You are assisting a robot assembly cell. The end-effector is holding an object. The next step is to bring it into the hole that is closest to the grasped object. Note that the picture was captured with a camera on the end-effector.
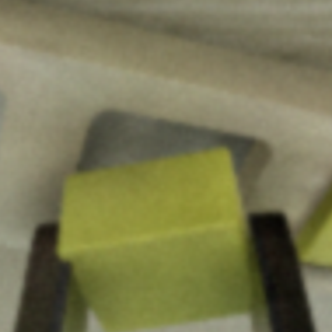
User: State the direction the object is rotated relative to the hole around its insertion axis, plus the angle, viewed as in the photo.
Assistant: counterclockwise, 29°

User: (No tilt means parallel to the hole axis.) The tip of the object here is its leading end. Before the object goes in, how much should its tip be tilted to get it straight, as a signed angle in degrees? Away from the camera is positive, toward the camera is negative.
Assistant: +3°

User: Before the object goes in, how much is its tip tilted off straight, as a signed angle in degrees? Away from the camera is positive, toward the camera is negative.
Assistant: -3°

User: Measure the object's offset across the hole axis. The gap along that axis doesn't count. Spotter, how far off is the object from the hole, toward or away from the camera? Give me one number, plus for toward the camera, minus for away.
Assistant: -1.9 mm
